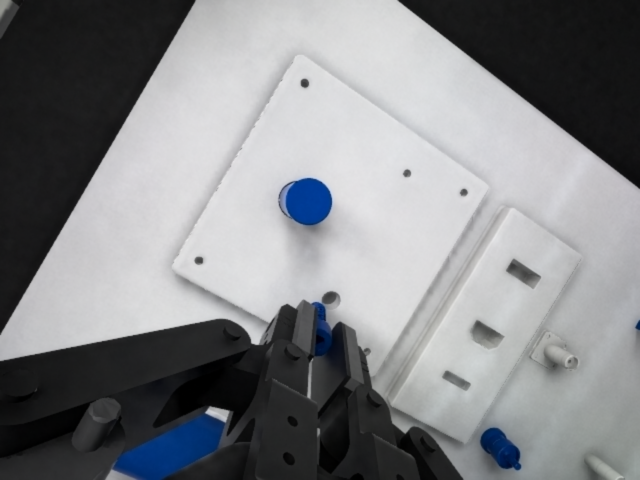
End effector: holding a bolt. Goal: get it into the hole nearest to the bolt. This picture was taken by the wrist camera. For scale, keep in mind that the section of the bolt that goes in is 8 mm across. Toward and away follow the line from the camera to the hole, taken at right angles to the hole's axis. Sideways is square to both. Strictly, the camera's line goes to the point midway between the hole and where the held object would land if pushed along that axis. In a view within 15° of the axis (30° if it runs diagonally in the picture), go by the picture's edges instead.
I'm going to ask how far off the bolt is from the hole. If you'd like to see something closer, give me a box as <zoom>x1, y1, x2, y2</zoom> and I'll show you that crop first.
<zoom>270, 280, 370, 380</zoom>
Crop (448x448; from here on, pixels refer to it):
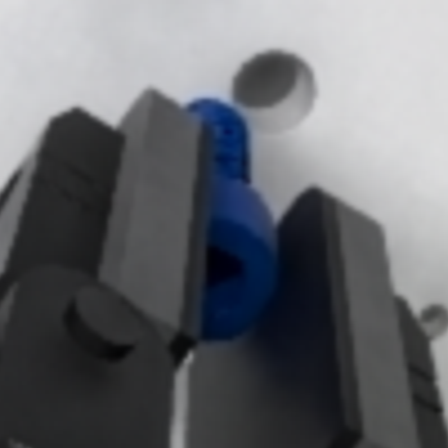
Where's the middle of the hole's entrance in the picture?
(274, 93)
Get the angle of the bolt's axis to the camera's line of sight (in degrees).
26°
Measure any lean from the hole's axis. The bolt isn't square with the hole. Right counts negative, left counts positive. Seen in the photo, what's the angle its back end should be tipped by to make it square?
-12°
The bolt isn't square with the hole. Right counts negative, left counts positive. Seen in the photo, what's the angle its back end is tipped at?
12°
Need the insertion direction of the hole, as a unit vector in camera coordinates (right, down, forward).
[-0.15, -0.11, 0.98]
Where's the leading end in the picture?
(209, 133)
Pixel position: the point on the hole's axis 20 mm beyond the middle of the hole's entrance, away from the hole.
(312, 152)
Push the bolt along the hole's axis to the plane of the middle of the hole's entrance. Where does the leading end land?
(204, 123)
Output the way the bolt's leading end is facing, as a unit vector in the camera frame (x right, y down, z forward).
[0.00, -0.27, 0.96]
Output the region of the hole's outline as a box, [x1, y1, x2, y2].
[232, 52, 315, 134]
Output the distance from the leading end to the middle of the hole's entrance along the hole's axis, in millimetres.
3.5 mm
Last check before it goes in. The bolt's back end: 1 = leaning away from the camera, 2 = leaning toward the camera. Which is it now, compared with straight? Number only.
1
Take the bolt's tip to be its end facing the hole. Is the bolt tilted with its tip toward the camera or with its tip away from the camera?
It's tilted 4° with its tip toward the camera.
